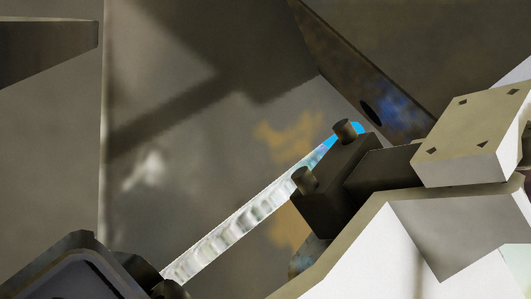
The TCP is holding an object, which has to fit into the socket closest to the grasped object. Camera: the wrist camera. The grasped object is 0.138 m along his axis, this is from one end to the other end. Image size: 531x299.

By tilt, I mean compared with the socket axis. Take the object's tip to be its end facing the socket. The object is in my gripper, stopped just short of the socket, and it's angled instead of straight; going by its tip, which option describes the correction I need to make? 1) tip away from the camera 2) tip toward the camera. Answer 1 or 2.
2
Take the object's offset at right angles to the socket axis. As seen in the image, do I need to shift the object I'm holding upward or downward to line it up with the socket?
upward
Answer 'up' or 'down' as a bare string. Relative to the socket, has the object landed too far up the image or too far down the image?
down
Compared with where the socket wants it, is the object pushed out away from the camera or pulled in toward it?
Pulled in
